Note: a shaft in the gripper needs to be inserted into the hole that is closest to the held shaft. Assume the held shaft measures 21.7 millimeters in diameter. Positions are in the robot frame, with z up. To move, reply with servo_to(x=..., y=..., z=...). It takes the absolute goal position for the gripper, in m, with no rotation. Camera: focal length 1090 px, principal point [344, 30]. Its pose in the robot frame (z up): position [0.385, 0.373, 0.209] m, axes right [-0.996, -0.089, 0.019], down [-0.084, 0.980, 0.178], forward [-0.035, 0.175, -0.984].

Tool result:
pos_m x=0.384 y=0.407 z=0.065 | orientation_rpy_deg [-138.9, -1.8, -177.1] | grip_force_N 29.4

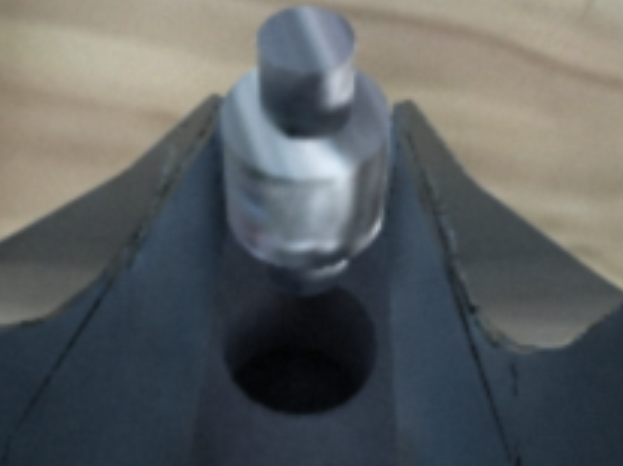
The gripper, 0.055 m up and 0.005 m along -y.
servo_to(x=0.384, y=0.402, z=0.120)
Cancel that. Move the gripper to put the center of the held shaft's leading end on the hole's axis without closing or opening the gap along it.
servo_to(x=0.384, y=0.410, z=0.069)
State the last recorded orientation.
[-138.9, -1.8, -177.1]
